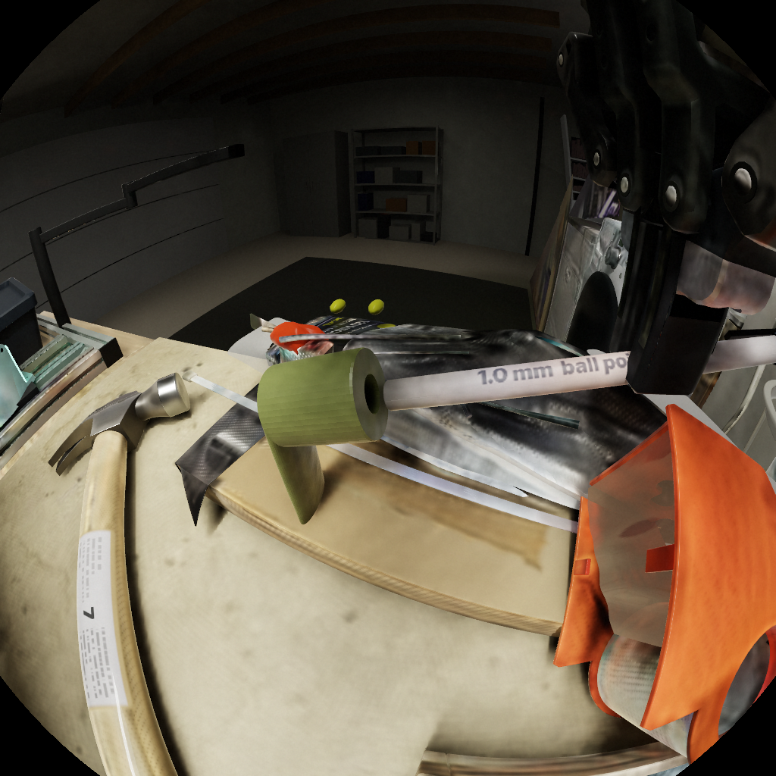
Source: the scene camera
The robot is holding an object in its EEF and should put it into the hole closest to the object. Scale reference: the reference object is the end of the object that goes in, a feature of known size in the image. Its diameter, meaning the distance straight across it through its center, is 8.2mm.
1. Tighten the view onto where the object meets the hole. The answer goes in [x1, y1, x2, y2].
[320, 330, 490, 500]
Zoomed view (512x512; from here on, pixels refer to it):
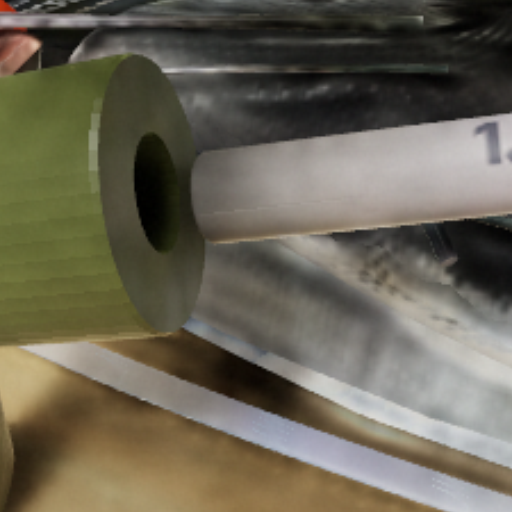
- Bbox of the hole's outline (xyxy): [133, 132, 180, 253]
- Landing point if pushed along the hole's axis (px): (194, 199)
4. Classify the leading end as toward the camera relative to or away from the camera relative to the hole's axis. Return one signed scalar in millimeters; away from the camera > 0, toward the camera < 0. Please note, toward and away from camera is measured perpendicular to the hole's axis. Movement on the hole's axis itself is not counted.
8.6
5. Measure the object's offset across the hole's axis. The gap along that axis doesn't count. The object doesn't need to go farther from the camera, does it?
No, it doesn't.
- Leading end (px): (205, 198)
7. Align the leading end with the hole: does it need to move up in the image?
Yes
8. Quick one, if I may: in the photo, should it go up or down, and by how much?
Up, 0.9 mm
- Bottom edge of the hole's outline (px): (166, 253)
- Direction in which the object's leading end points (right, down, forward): [-0.94, 0.11, 0.32]
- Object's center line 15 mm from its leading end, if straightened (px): (372, 176)
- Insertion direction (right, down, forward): [-0.94, 0.13, 0.31]
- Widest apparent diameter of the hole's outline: 122 px
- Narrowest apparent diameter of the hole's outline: 44 px
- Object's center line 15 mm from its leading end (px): (373, 179)
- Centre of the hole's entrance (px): (158, 192)
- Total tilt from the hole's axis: 1.0 deg
